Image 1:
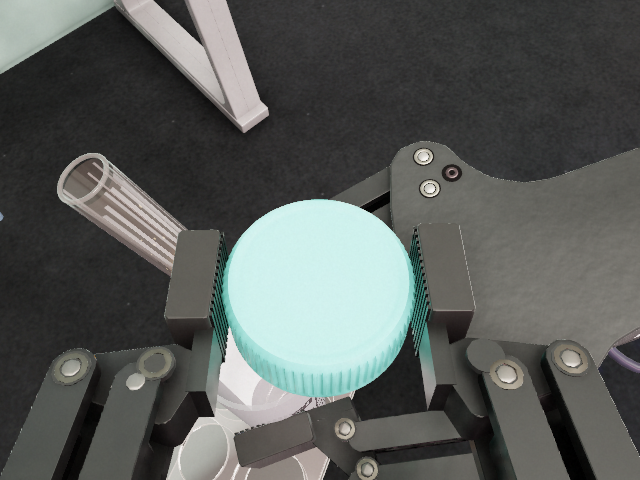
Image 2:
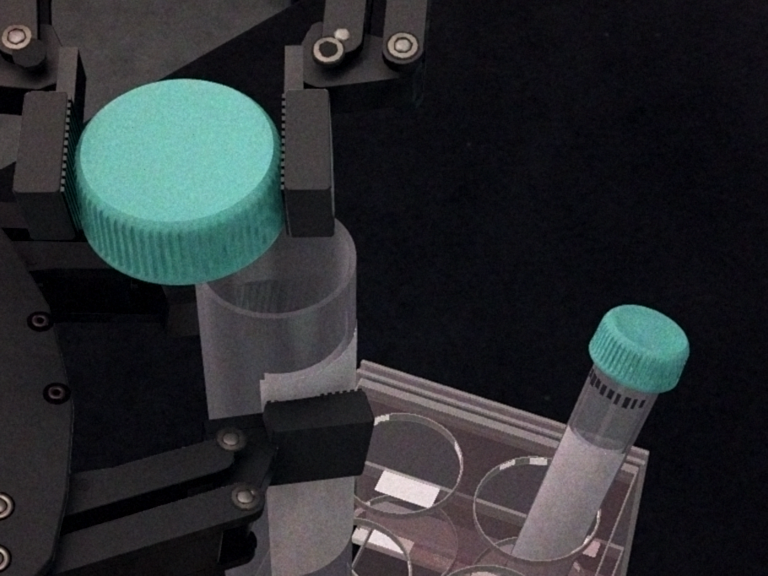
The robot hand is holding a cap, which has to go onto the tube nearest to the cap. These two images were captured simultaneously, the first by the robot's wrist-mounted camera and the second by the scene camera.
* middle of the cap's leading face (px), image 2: (185, 205)
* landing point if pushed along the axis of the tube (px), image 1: (320, 330)
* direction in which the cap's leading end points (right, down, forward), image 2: [0.01, 0.62, 0.78]
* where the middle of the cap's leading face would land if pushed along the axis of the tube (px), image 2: (191, 268)
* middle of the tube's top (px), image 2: (274, 256)
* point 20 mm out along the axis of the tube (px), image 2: (270, 173)
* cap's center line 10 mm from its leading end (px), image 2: (179, 164)
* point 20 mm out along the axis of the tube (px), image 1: (241, 314)
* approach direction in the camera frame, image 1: [0.02, 0.43, 0.90]
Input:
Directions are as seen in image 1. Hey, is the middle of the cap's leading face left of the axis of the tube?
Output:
no
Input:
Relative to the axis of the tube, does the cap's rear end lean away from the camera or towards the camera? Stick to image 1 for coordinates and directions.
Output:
away
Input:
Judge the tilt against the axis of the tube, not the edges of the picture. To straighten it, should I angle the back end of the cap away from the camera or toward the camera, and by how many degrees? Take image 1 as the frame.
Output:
Toward the camera, 3 degrees
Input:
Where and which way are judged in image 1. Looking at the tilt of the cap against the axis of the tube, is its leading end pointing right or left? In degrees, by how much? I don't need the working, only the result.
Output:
left, 2°
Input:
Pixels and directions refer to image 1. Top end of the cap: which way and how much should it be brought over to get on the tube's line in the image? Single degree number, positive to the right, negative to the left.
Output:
-2°
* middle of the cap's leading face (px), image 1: (319, 307)
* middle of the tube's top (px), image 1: (255, 343)
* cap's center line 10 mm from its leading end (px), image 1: (318, 285)
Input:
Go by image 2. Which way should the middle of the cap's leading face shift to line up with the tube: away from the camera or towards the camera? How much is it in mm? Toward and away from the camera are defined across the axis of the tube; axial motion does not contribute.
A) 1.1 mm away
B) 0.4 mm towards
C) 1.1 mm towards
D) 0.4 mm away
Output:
A
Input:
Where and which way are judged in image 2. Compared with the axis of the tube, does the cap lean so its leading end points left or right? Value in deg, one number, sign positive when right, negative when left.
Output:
+1
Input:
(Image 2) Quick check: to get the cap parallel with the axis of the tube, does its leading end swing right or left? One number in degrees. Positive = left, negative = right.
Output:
+1
